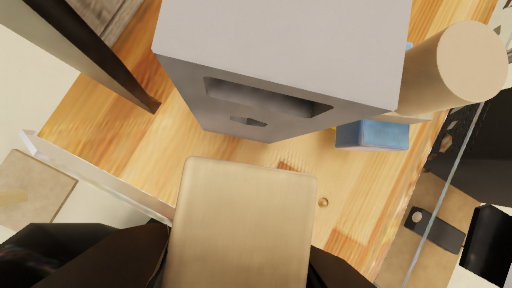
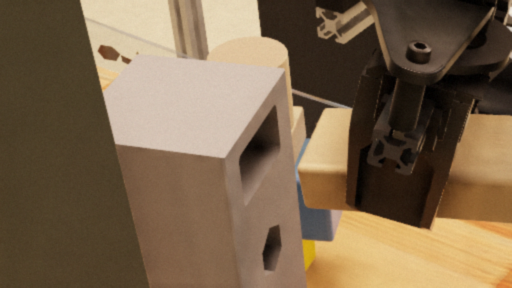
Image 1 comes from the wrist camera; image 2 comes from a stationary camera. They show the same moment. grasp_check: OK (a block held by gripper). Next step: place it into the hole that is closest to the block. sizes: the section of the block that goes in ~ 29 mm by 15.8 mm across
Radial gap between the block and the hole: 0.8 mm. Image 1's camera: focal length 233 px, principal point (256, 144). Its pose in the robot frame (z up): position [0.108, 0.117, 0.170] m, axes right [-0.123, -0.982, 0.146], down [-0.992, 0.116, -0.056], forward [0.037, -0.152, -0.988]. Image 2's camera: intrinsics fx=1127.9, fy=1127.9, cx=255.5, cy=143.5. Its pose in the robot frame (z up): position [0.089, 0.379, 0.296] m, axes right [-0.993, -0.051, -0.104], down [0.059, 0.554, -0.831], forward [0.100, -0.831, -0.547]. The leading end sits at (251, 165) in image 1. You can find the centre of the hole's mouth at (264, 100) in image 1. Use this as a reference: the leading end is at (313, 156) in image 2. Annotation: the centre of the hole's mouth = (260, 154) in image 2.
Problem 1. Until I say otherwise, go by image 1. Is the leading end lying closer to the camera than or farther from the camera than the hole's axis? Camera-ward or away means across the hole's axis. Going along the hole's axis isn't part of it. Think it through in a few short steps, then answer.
Image 1: leading end at (251, 165), hole at (264, 100)
Image 2: leading end at (313, 156), hole at (260, 154)
Let g be the gap along the axis, d the offset away from image 1's camera, and s the offset to the right in image 1
s ≈ -0.2 mm
In image 1 it looks 15.7 mm out along the axis: 0.96 g + 0.27 d = 15.7
In image 2 it looks -1.3 mm across the axis (down is positive): 0.72 d - 0.7 s = -1.3
Solving: g = 16.9 mm, d = -2.0 mm
Answer: Closer
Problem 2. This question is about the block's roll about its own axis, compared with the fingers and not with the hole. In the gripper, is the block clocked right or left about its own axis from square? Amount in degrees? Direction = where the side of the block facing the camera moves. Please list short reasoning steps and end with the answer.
Across its leading end, its midline runs from (191, 156) to (310, 174)
Square in the fingers, that would run from (190, 155) to (307, 174)
So it's rolled about 6° left
Answer: Left, 6°
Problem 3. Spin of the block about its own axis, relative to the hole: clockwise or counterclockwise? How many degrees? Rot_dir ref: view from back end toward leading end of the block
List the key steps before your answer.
Across its leading end, its midline runs from (191, 156) to (310, 174)
Matched to the hole, that would run from (191, 155) to (308, 174)
So it's rolled about 5° counterclockwise
Answer: Counterclockwise, 5°
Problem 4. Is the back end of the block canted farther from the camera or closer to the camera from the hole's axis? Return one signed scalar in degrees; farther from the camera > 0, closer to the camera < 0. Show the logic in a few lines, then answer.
If it were straight, the block would be seen about 91° from end-on
It's seen about 88° from end-on
Its back end leans 91 - 88 = 3° closer to the camera, so its leading end points farther from the camera
Answer: -3
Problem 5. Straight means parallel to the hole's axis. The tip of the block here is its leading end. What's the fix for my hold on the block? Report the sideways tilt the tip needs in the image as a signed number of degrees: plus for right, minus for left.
2°
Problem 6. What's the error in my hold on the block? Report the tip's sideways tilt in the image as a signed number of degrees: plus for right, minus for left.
-2°
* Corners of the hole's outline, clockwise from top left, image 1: (202, 74), (337, 106), (308, 119), (206, 96)
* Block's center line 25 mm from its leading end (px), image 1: (234, 274)
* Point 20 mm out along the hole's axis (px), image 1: (250, 178)
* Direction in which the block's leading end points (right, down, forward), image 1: [0.15, -0.98, 0.13]
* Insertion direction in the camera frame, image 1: [0.19, -0.98, 0.08]
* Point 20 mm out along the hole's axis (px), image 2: (325, 162)
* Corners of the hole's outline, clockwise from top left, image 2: (275, 102), (281, 150), (245, 208), (238, 158)
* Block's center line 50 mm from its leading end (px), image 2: (488, 167)
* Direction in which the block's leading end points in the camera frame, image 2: [-0.93, -0.06, 0.36]
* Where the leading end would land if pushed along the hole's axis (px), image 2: (259, 149)
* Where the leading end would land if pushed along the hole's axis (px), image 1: (264, 98)
